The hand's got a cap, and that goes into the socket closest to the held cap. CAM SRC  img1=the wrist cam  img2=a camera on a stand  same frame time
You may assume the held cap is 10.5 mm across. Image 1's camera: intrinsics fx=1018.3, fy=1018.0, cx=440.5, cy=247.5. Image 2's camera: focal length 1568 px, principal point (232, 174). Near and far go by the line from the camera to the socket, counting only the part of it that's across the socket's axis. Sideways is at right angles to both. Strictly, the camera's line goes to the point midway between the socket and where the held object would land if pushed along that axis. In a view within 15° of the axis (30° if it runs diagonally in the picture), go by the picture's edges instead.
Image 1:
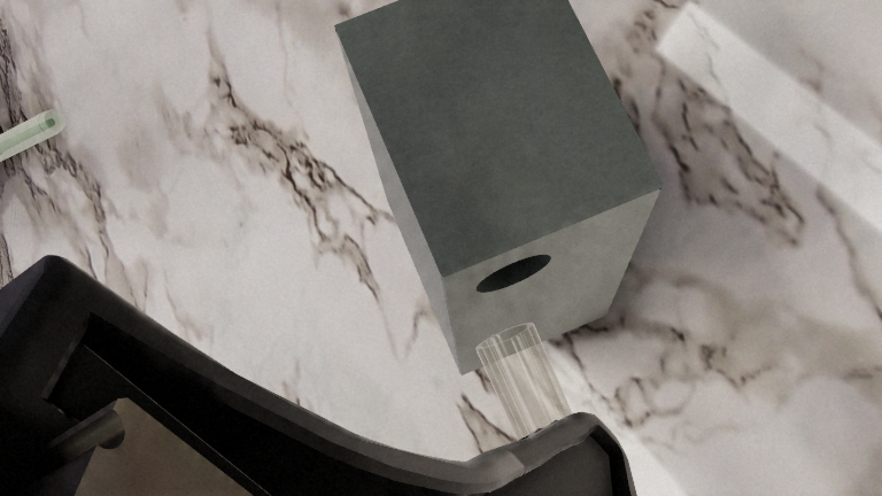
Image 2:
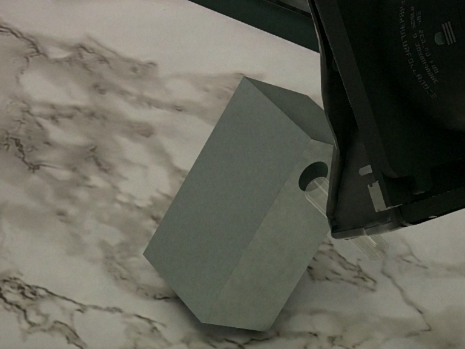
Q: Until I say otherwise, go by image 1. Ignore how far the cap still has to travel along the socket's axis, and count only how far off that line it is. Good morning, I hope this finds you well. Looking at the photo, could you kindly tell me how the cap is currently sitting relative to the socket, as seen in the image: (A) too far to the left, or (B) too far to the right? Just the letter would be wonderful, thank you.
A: A

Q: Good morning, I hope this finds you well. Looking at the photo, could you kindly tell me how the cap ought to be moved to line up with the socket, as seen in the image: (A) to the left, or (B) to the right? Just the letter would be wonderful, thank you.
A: B
